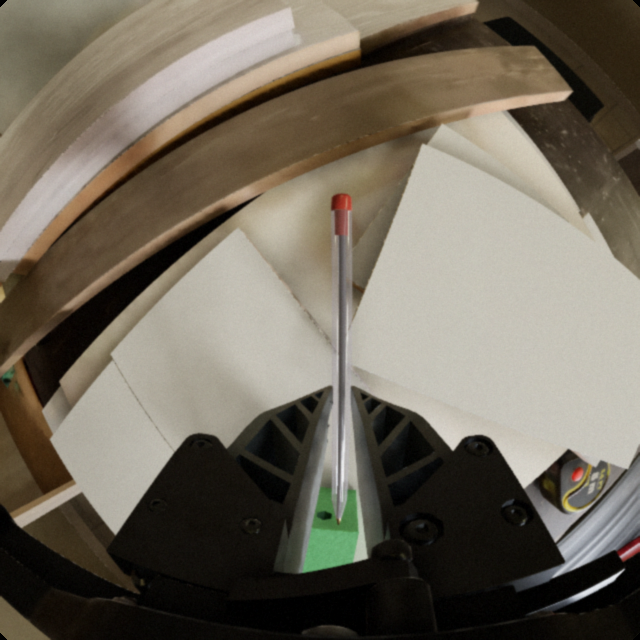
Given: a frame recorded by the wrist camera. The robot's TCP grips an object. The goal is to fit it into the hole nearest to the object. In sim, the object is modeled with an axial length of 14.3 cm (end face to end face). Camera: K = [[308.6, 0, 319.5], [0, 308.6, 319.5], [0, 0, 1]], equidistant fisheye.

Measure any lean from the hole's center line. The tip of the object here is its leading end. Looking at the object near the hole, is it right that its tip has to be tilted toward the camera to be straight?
Yes
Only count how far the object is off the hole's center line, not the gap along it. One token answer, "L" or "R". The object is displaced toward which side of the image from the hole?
R
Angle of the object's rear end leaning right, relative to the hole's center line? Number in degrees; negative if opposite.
-4
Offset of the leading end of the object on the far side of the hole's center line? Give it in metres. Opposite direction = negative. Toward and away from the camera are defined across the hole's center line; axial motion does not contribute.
-0.0078
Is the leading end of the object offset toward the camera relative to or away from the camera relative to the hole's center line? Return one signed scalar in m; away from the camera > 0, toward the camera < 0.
-0.0078
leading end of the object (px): x=338, y=524
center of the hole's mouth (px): x=324, y=515
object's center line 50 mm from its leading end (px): x=340, y=443
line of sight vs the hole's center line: 54°
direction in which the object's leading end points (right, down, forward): [0.01, 0.98, 0.19]
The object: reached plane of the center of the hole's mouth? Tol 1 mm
yes
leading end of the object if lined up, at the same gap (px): x=324, y=514
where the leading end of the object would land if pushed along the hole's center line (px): x=338, y=525
